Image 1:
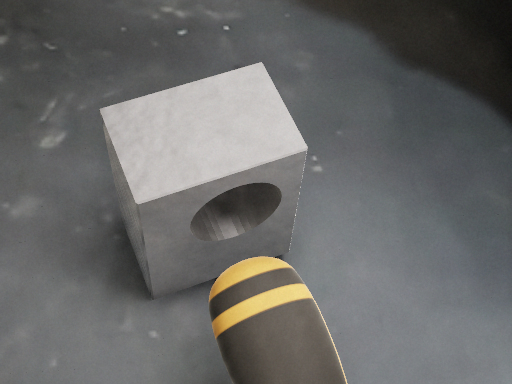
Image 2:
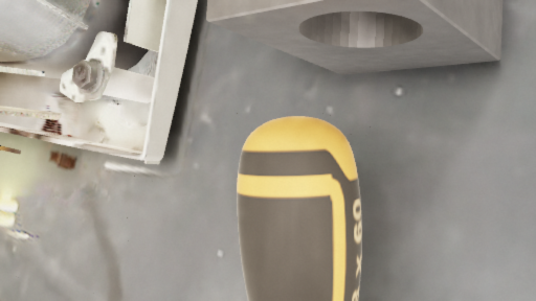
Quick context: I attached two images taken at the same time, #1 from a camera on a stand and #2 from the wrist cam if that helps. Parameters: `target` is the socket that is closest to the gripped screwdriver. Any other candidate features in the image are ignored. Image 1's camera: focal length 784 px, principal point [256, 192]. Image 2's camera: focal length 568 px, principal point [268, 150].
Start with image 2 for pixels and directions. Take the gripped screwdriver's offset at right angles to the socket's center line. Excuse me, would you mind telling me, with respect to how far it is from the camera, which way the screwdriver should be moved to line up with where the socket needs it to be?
Farther from the camera
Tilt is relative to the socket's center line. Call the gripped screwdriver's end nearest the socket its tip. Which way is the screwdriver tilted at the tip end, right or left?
Left
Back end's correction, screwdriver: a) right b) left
b
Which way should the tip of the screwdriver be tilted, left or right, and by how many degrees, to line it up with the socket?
Right, 5 degrees
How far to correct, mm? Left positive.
-16.1 mm
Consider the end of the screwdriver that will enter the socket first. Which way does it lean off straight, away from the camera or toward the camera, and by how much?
Toward the camera, 8°
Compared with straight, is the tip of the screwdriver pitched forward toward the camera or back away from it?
The tip is pitched forward toward the camera.
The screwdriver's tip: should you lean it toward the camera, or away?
away
